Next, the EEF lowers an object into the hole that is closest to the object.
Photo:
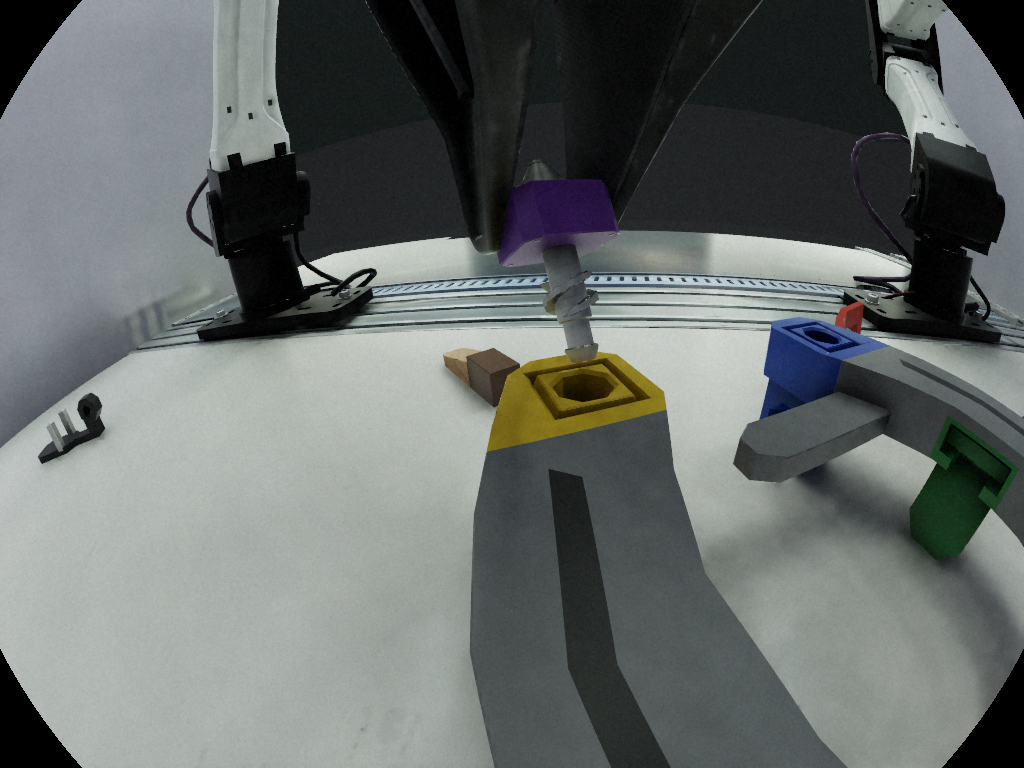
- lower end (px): (584,360)
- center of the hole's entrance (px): (583,384)
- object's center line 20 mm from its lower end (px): (562,264)
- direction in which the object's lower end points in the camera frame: [0.22, 0.97, 0.07]
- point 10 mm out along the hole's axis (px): (583,338)
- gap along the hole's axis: 5.1 mm
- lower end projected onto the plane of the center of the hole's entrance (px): (584,383)
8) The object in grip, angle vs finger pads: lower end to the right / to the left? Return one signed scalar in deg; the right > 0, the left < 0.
2
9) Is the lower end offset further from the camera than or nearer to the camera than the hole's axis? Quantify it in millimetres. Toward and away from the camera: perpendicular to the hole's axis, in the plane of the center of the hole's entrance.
0.4 mm further
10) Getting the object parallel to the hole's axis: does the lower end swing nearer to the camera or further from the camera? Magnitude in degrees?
22° further
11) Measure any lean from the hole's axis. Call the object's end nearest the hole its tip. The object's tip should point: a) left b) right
a
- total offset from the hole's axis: 0.4 mm
